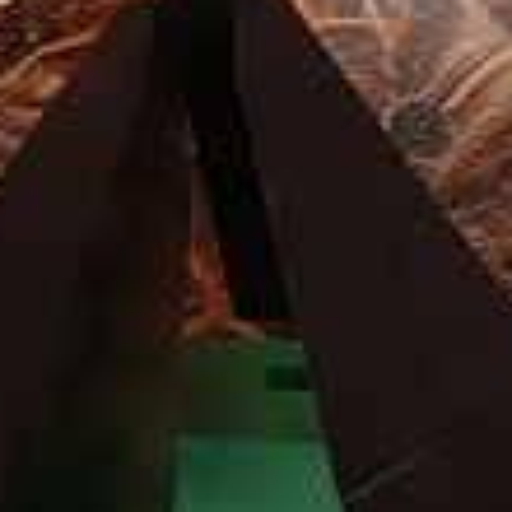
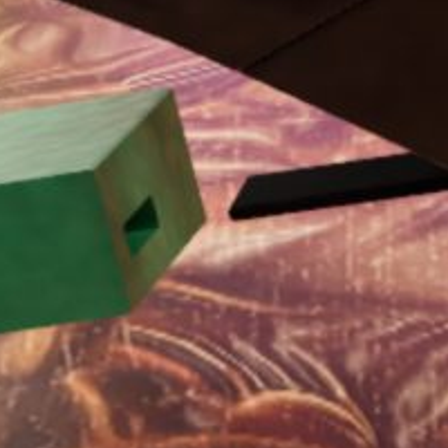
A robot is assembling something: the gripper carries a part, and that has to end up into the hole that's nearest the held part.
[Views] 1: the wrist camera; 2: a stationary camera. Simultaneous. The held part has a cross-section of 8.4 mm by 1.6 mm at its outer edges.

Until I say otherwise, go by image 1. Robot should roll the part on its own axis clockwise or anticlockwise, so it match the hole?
clockwise
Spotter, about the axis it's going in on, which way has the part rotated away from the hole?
Counterclockwise
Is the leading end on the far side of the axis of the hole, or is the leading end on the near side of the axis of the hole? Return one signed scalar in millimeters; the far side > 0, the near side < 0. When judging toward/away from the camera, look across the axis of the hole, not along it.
0
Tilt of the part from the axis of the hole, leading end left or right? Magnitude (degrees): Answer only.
2° left
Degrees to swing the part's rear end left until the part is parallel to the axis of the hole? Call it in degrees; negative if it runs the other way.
+2
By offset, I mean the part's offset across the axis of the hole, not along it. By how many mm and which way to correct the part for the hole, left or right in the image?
3 mm right
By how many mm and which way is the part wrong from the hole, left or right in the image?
3 mm left
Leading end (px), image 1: (270, 317)
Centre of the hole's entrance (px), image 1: (307, 378)
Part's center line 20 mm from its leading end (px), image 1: (241, 176)
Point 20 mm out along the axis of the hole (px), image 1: (276, 248)
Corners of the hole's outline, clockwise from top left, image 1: (269, 365), (351, 368), (346, 392), (263, 388)
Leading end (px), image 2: (238, 199)
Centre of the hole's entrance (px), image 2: (141, 226)
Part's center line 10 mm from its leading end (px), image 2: (329, 185)
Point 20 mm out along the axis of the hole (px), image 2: (324, 197)
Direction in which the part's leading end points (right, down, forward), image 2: [-0.96, 0.12, 0.25]
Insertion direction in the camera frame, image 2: [-0.97, 0.13, 0.22]
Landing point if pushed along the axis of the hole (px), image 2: (147, 213)
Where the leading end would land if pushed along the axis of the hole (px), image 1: (286, 381)
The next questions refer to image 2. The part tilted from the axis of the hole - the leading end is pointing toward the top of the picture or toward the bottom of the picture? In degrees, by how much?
1° up
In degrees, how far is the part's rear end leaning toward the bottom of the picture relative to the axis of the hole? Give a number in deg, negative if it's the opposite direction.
+1
